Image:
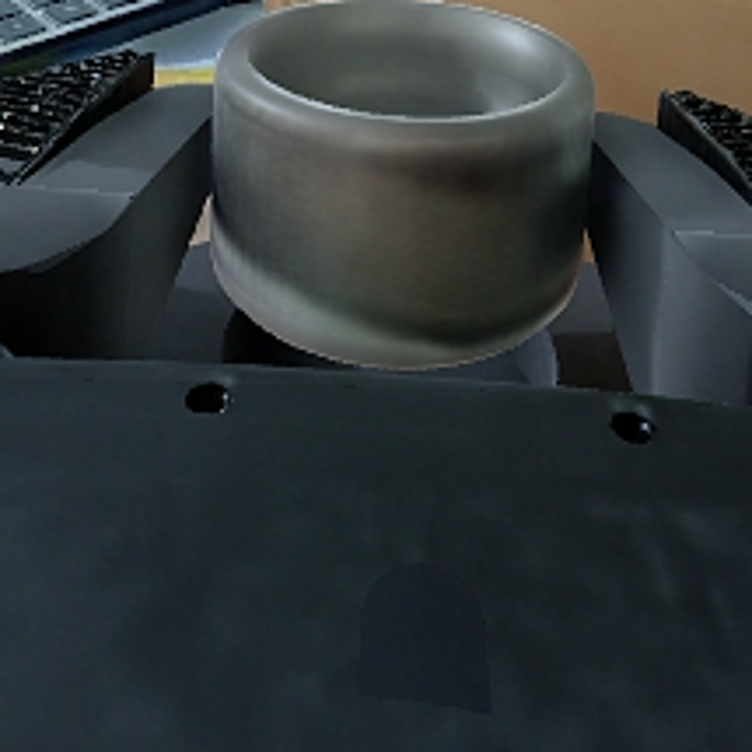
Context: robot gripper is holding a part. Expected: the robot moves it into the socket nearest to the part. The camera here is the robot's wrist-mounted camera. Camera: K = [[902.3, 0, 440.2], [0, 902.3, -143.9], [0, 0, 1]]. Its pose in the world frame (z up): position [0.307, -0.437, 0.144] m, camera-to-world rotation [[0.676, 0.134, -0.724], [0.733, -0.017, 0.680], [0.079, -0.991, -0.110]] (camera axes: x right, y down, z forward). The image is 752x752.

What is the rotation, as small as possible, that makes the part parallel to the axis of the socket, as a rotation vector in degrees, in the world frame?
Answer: [-1, -1, 0]

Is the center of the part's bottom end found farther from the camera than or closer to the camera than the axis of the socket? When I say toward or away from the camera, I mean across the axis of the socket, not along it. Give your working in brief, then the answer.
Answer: Bottom at (395, 253), socket at (390, 341)
Gap along the axis ≈ 26.3 mm
Pushed straight in, it lands at (384, 396)
Its miss has a component of 55.0 px closer to the camera
Scale that way ≈ 3.72 px/mm
Offset = 55.0 / 3.72 = 14.8 mm
Answer: closer

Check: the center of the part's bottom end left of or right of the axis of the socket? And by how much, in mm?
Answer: 0.3 mm left

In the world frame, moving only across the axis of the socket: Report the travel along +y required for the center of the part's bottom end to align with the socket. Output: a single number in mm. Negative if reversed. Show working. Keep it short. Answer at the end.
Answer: Move right ≈ 0.3 mm, along [0.67, 0.74, 0.00]
Move farther from the camera ≈ 14.8 mm, along [-0.74, 0.67, 0.00]
y: 0.3 × 0.74 + 14.8 × 0.67 = 10.1 mm
Answer: +10.1

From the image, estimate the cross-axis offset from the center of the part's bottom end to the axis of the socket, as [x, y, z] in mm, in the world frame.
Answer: [-10.7, 10.2, 0.0]

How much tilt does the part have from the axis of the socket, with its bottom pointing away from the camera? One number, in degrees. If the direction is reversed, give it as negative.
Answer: +1

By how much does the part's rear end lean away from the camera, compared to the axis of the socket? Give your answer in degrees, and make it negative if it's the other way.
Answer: -1

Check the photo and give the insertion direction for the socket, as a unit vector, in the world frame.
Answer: [0.00, 0.00, -1.00]
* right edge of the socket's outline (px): (556, 353)
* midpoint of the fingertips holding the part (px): (403, 101)
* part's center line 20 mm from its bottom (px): (403, 142)
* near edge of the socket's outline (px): (380, 473)
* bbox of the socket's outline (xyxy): [222, 250, 557, 473]
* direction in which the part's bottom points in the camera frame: [-0.07, 0.99, 0.13]
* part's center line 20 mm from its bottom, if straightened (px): (404, 141)
